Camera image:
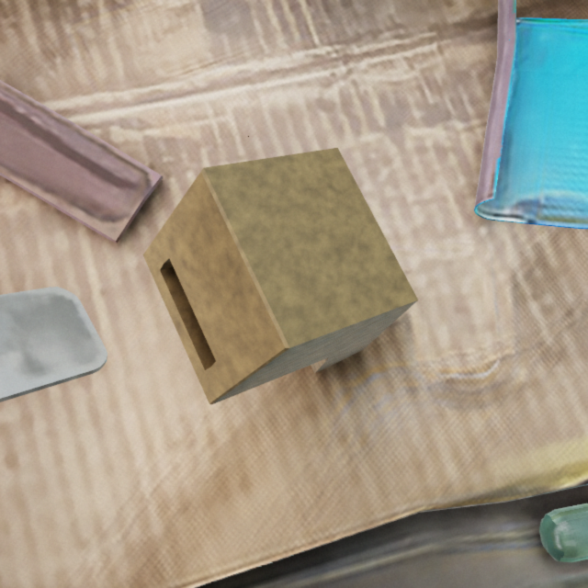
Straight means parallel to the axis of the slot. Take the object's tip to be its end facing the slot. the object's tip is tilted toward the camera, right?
no
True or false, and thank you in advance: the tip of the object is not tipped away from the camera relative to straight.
False
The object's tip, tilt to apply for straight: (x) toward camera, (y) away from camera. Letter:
x
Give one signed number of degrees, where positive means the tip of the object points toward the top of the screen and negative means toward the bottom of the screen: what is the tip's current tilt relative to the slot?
-2
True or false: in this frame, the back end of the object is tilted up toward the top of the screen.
True
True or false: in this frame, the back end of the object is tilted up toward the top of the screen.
True
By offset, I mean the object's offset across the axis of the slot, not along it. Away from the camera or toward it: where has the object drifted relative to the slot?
Toward it
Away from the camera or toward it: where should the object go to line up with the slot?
Away from it
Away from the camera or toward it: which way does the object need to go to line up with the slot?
away
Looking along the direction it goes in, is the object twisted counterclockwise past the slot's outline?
Yes.
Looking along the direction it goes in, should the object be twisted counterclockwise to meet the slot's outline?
No.
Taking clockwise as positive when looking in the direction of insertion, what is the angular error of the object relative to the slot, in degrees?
-13°
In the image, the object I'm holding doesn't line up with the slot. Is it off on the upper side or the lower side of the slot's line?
upper
